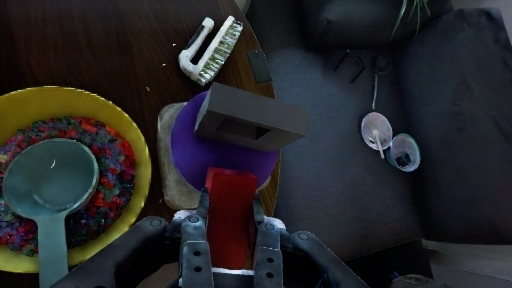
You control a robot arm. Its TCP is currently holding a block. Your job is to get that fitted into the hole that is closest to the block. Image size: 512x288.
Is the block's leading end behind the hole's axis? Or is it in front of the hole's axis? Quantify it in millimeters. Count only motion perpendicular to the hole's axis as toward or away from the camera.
Unclear from this view: probably between 7 mm in front and 3 mm behind. I'd look again from closer, or from another side.
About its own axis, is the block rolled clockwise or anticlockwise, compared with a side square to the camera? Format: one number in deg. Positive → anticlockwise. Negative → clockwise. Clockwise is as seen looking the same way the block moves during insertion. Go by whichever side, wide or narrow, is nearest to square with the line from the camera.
-13
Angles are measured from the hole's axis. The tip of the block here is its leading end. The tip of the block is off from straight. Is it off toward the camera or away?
toward
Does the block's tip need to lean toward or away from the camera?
It needs to lean away from the camera.
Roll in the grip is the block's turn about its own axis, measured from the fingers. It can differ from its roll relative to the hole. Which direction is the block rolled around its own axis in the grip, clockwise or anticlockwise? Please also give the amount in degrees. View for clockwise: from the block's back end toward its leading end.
9° clockwise
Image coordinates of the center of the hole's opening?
x=241, y=130
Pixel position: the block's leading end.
x=231, y=172
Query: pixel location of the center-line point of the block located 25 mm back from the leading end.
x=226, y=208
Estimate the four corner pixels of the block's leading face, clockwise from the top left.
x=208, y=166, x=247, y=171, x=258, y=178, x=213, y=172
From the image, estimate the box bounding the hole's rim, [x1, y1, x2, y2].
[214, 117, 271, 140]
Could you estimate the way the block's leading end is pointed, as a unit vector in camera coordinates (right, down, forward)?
[0.15, -0.99, -0.02]
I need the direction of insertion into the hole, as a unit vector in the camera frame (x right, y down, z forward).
[0.15, -0.95, 0.26]
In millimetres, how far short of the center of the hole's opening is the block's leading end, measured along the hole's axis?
30 mm
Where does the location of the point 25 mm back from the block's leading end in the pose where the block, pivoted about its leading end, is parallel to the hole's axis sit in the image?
x=225, y=209
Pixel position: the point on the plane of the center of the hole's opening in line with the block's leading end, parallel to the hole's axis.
x=239, y=129
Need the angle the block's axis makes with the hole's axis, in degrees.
16
